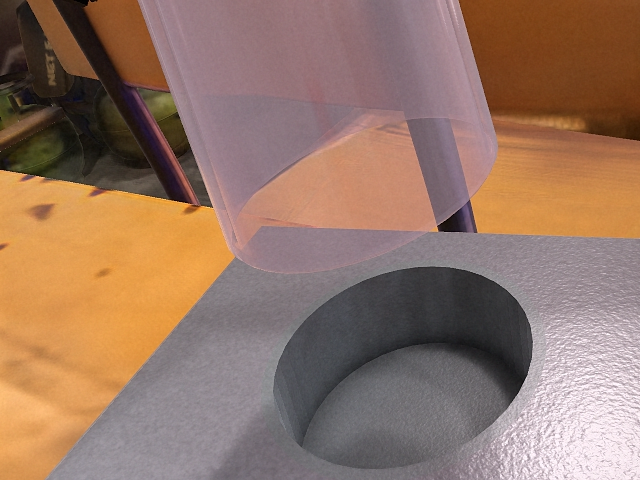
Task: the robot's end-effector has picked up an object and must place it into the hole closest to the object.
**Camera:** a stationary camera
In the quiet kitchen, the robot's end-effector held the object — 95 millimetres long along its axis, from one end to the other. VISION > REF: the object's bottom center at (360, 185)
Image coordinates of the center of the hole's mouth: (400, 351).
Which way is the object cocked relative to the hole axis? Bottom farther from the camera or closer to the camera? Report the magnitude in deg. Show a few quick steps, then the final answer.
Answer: Bottom at (360, 185)
30 mm back along its center line: (318, 47)
If it were straight, that would be at (330, 45)
The difference has a component of 1.7 px farther from the camera
At about 1.48 px/mm, that's 1.7 / 1.48 = 1.1 mm
Its top leans asin(1.1 / 30) = 2° that way, so its bottom points closer to the camera
Answer: 2° closer

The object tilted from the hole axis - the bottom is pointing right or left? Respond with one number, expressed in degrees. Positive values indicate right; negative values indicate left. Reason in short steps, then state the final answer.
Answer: Bottom at (360, 185)
30 mm back along its center line: (318, 47)
If it were straight, that would be at (330, 45)
The difference has a component of 12.5 px left
At about 5.32 px/mm, that's 12.5 / 5.32 = 2.3 mm
Its top leans asin(2.3 / 30) = 4° that way, so its bottom points right
Answer: +4

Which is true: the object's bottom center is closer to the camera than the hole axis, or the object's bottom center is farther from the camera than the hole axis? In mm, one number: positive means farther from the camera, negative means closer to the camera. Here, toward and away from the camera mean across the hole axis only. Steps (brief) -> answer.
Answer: Bottom at (360, 185), hole at (400, 351)
Gap along the axis ≈ 43.1 mm
Pushed straight in, it lands at (394, 344)
Its miss has a component of 8.0 px farther from the camera
Scale that way ≈ 2.74 px/mm
Offset = 8.0 / 2.74 = 2.9 mm
Answer: +2.9
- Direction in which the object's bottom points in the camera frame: [0.29, 0.84, 0.46]
